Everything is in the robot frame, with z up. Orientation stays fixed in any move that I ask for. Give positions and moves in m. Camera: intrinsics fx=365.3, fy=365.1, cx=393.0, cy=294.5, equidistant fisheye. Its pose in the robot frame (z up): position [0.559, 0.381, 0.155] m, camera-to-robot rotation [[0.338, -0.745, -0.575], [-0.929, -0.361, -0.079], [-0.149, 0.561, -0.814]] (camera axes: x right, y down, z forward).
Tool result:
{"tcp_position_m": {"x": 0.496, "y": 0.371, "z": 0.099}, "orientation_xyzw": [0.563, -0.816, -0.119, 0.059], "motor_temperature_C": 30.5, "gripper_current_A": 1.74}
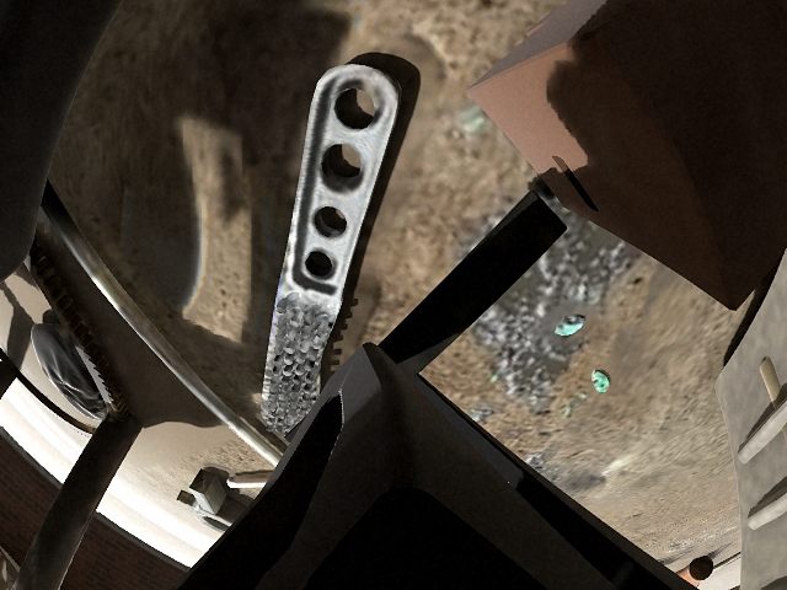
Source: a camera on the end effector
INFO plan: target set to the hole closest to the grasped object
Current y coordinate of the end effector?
0.371 m
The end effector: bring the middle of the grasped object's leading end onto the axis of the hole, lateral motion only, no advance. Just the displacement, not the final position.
{"x": 0.000, "y": 0.000, "z": 0.000}
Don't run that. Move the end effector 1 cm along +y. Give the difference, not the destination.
{"x": 0.000, "y": 0.010, "z": 0.000}
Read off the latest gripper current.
1.74 A
